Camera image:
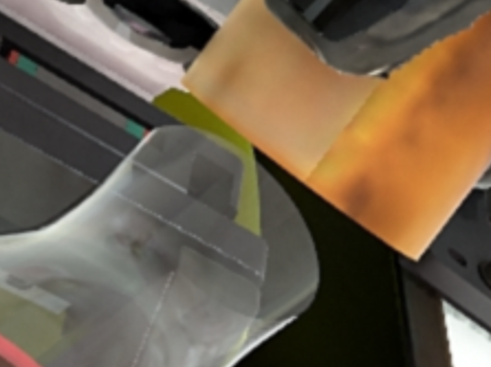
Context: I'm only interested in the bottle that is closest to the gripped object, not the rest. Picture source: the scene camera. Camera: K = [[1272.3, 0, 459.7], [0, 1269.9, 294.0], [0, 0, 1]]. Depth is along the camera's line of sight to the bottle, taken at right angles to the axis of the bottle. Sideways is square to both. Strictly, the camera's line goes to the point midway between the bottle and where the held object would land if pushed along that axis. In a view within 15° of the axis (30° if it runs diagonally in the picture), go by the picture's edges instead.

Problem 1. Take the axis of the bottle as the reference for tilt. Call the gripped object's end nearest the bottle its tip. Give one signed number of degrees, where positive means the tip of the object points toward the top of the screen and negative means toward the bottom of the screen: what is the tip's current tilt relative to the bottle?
-12
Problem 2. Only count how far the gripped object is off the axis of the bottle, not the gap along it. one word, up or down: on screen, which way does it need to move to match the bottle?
up
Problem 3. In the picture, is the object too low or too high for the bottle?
It's too low in the picture.
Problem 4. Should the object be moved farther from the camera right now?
No
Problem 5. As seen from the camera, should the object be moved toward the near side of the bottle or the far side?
near
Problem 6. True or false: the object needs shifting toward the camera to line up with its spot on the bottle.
True
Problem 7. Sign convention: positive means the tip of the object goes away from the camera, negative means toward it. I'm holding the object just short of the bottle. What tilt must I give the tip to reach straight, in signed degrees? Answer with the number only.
28
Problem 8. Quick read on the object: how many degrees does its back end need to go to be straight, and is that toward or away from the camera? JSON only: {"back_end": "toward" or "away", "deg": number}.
{"back_end": "toward", "deg": 28}
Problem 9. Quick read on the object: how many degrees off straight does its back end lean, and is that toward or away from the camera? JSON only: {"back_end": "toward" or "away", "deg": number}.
{"back_end": "away", "deg": 28}
